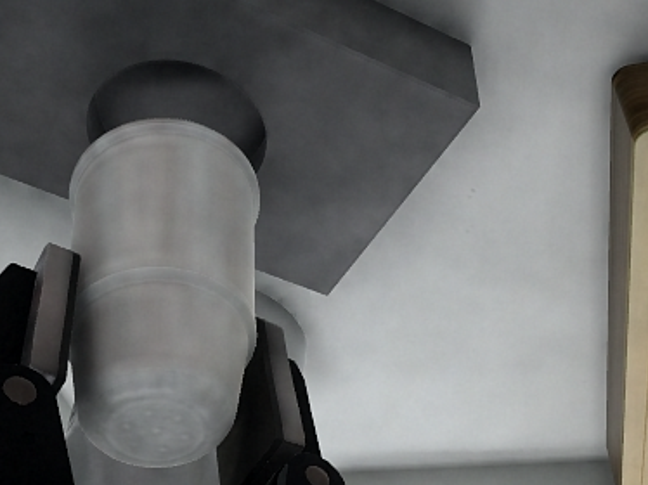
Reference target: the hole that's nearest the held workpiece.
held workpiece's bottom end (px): (165, 198)
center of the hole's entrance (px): (176, 137)
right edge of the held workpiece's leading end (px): (256, 213)
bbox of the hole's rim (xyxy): [86, 60, 265, 204]
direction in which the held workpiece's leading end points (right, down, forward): [-0.05, -0.64, 0.77]
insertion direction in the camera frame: [0.09, -0.71, 0.69]

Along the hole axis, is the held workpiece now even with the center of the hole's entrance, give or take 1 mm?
no
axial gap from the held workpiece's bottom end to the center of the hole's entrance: 0.027 m
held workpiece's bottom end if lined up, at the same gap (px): (159, 206)
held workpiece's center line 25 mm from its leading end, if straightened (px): (147, 273)

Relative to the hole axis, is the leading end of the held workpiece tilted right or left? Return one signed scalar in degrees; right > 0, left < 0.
-6.5

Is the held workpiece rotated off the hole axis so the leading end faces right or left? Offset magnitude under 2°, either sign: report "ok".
left

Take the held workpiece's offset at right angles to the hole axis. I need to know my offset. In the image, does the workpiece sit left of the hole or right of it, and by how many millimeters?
Right of it, 1 mm

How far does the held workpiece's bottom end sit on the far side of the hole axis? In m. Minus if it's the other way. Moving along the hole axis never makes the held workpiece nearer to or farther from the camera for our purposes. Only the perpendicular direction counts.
-0.003

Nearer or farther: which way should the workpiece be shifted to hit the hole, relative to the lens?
Farther

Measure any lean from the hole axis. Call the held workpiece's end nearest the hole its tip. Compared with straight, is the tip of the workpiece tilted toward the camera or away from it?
The tip is tilted 7.6° away from the camera.
